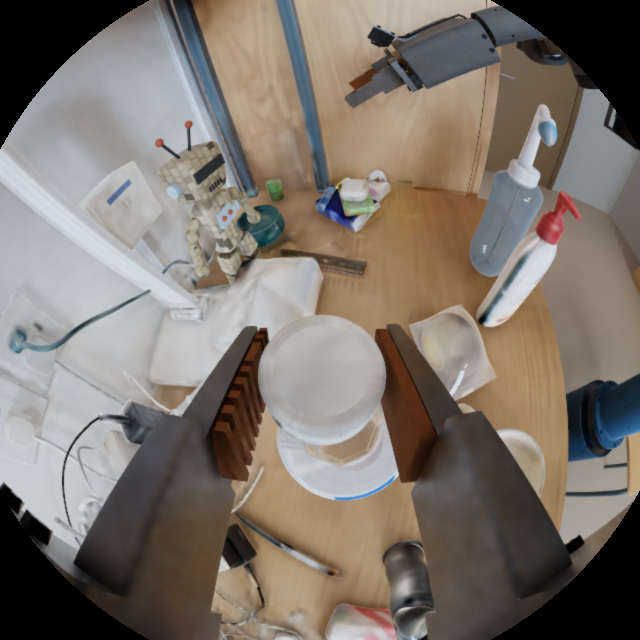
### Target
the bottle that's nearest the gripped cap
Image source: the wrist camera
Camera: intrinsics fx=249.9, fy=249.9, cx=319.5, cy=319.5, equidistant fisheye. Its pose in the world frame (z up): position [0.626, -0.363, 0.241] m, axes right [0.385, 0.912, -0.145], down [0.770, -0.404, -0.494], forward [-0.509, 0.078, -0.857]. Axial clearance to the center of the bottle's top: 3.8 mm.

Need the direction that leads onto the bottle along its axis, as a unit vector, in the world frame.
[0.00, 0.00, -1.00]
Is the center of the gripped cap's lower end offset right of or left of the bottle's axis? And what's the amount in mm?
left, 3.9 mm
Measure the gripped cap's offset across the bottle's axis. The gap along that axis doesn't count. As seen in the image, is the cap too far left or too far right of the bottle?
Too far left
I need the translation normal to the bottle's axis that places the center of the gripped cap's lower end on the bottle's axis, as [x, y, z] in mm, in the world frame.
[9.7, 0.1, 0.0]
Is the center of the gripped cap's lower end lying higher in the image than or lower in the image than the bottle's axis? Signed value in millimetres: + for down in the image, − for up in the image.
-8.9
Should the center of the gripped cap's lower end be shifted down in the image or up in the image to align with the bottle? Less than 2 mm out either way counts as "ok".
down
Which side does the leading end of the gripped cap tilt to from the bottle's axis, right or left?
left
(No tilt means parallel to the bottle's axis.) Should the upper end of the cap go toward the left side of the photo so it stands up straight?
Yes
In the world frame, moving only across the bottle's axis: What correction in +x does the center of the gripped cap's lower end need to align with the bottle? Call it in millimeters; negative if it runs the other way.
9.7
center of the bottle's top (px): (338, 422)
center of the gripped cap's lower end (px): (321, 389)
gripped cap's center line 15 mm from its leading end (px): (322, 371)
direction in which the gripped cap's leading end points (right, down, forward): [0.00, 0.52, 0.86]
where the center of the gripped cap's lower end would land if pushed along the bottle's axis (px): (323, 392)
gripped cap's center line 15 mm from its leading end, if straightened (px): (312, 372)
